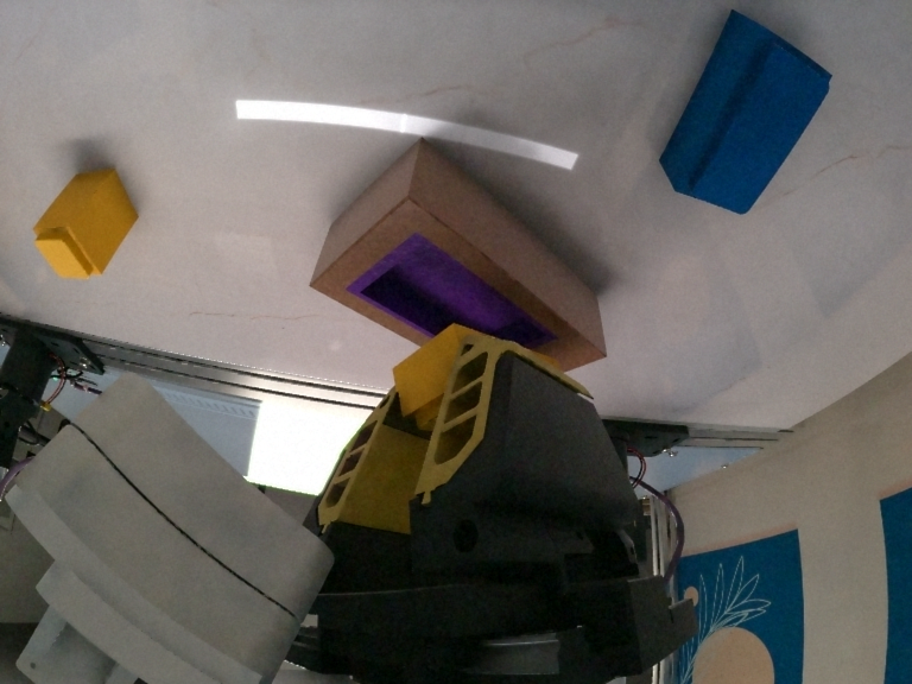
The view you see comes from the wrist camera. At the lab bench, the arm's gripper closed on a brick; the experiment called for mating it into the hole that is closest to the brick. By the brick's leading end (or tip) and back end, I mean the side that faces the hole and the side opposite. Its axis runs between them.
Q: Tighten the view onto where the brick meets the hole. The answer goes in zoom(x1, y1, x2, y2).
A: zoom(260, 120, 660, 520)
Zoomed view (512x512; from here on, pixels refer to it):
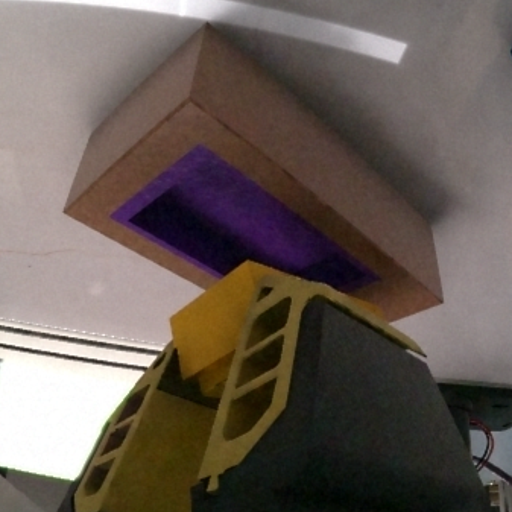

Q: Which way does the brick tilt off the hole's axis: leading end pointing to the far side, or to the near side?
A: near side

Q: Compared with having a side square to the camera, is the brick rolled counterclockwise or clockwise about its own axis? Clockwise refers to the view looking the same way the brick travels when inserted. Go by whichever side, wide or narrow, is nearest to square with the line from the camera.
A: counterclockwise

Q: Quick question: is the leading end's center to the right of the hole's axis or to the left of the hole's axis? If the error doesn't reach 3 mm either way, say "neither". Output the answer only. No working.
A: right

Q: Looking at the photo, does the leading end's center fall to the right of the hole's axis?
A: yes

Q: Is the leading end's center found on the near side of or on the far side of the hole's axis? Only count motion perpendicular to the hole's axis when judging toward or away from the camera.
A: far side

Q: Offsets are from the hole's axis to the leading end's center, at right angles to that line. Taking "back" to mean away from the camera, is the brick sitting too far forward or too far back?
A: too far back

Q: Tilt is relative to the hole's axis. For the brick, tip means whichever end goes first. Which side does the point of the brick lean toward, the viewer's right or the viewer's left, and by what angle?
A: The viewer's left, 16.0°
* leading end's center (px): [284, 311]
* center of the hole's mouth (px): [253, 248]
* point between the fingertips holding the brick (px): [240, 306]
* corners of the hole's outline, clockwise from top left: [127, 220], [208, 159], [367, 275], [284, 310]
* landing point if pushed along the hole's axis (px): [285, 269]
